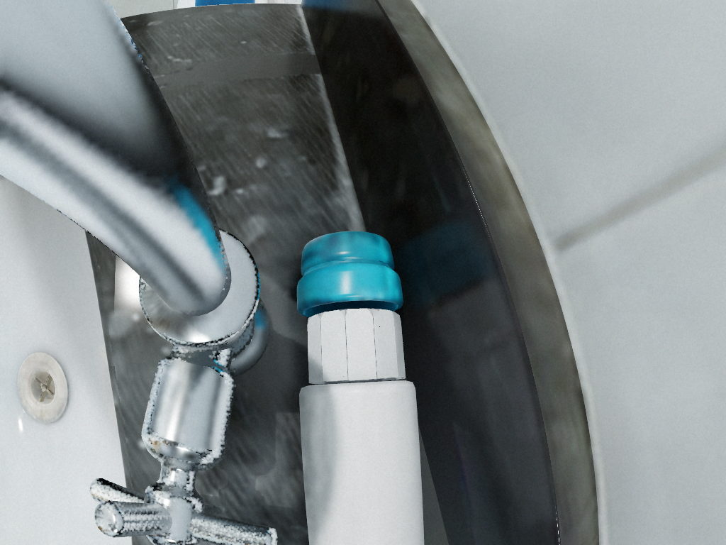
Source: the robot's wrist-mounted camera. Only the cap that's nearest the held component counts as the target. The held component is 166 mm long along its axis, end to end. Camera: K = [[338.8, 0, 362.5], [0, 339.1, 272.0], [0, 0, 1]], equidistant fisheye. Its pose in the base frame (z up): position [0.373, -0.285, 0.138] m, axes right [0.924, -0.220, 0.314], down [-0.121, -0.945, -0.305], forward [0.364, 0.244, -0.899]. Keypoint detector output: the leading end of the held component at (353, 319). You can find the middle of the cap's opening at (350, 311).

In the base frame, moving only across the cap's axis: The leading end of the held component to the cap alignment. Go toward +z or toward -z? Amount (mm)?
-z, 3 mm

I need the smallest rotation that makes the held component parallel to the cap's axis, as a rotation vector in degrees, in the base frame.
[2, 0, 2]

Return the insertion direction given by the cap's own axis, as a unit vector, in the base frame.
[0.15, 0.99, 0.00]

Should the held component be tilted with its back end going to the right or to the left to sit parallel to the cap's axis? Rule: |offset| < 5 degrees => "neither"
neither

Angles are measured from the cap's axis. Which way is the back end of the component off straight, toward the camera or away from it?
Toward the camera, by 2.9°.

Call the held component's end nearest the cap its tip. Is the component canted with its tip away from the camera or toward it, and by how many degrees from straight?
Tip away from the camera, 2.9°

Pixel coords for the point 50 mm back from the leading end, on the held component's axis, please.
(361, 459)

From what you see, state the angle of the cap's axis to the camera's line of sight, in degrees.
79.0 degrees

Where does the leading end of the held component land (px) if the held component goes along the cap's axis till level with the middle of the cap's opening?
(352, 309)

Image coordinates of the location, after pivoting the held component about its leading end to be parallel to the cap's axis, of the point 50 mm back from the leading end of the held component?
(364, 457)

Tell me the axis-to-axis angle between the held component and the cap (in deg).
3.2 degrees

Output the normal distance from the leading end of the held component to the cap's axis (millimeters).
3 mm
